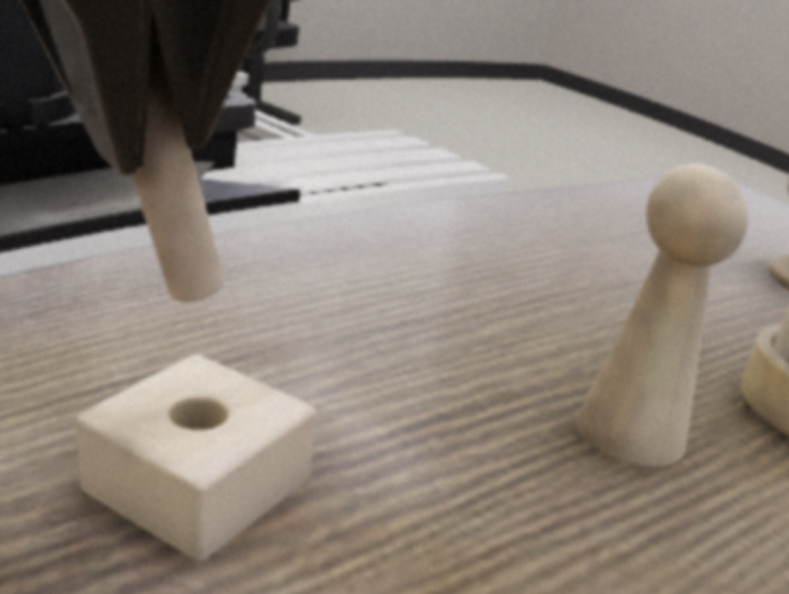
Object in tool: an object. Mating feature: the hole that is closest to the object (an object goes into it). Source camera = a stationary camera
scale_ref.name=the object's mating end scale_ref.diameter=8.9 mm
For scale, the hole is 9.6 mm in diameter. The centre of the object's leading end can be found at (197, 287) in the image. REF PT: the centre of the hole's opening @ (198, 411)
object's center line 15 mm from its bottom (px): (172, 200)
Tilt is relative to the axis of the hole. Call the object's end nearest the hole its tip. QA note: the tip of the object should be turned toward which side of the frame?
Left
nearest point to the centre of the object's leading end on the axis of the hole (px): (201, 286)
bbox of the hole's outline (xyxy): [168, 396, 227, 428]
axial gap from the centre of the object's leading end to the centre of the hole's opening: 22.7 mm
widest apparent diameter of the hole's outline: 59 px
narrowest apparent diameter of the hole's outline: 32 px
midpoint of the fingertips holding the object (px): (156, 149)
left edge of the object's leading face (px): (169, 293)
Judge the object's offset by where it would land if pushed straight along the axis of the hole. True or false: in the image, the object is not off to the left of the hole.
False
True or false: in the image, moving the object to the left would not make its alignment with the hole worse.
False
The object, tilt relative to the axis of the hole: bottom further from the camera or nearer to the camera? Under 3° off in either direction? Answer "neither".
further
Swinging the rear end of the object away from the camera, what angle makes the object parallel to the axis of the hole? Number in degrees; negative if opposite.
6
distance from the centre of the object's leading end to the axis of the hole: 0.9 mm
